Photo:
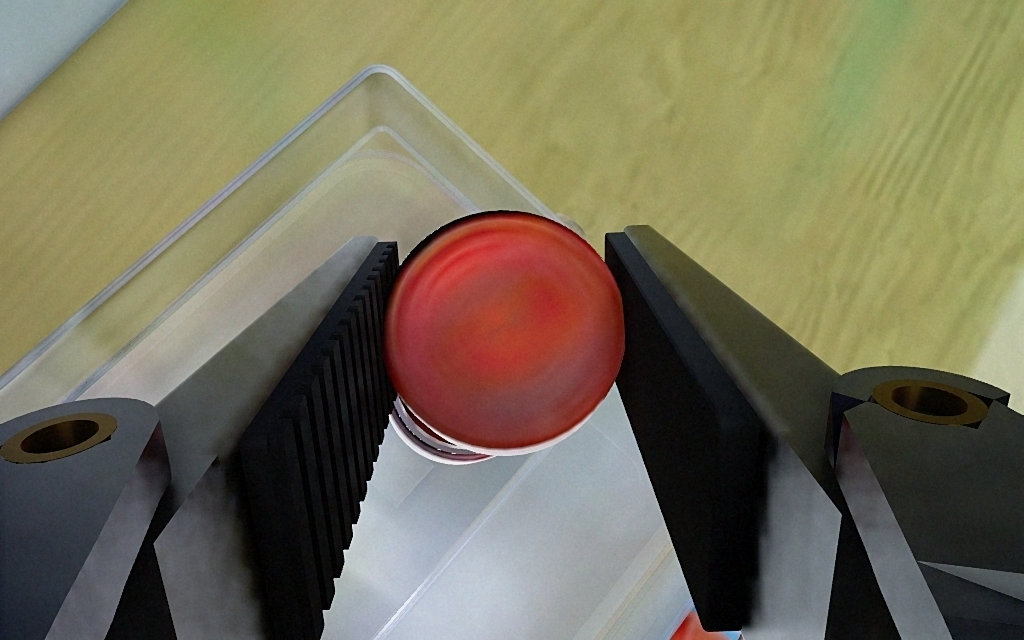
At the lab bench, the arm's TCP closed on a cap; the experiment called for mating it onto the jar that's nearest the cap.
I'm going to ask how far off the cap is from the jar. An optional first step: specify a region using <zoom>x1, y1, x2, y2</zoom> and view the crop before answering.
<zoom>280, 130, 660, 510</zoom>
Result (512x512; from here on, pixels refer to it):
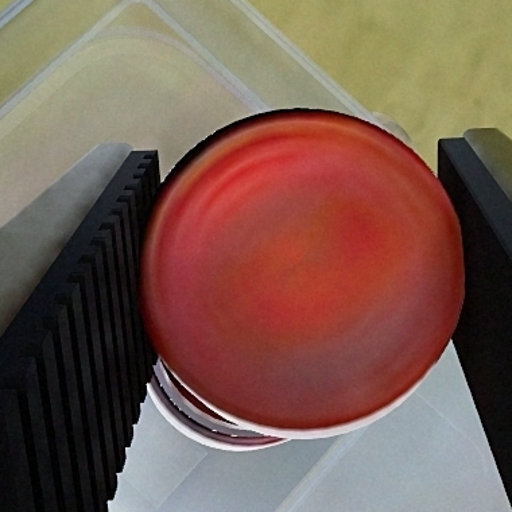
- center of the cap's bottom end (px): [302, 285]
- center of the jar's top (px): [256, 324]
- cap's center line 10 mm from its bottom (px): [300, 265]
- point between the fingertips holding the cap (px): [301, 227]
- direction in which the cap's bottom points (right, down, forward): [0.01, 0.23, 0.97]
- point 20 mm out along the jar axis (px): [273, 299]
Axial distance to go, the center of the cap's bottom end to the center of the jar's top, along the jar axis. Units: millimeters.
Hard to tell from nearly end-on: about 25 to 40 mm. A side view would settle it.
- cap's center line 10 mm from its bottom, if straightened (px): [317, 266]
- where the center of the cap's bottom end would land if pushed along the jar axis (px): [274, 323]
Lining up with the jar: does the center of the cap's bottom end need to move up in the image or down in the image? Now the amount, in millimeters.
0.3 mm down
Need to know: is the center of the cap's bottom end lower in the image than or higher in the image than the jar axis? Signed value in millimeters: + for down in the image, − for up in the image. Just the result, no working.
-0.3
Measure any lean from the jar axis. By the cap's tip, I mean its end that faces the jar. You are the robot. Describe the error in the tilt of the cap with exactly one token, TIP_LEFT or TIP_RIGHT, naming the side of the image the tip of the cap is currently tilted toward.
TIP_RIGHT
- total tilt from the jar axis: 10°
